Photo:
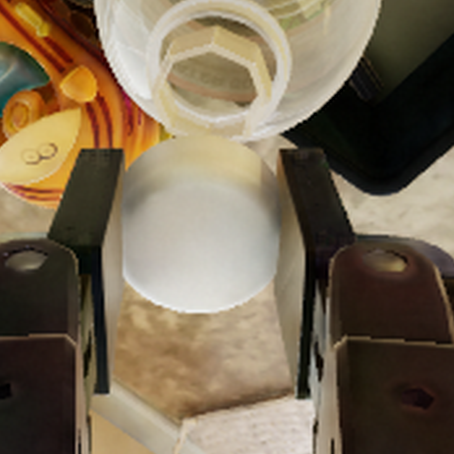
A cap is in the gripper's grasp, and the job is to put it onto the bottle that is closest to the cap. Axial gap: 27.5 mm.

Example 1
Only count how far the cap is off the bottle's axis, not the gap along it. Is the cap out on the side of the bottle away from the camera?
Yes
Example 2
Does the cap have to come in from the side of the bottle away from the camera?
Yes
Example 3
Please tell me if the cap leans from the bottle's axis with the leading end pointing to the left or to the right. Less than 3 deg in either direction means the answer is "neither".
left
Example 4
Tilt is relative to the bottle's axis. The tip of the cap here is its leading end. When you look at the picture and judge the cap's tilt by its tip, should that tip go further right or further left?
The tip should go further right.
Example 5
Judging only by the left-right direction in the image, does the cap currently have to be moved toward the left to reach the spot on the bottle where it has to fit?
Yes
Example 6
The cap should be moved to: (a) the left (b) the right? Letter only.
a
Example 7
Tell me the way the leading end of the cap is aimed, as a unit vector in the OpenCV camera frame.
[0.04, -0.53, 0.85]
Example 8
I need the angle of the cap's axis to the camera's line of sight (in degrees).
31
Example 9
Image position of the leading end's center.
x=198, y=209
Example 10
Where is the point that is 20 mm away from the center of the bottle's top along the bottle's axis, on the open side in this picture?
x=195, y=156
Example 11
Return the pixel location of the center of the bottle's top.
x=209, y=98
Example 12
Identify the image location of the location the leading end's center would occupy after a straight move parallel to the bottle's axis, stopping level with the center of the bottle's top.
x=216, y=124
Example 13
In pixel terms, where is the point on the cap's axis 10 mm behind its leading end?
x=198, y=244
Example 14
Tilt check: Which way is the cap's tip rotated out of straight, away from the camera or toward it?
The tip is rotated 5° away from the camera.
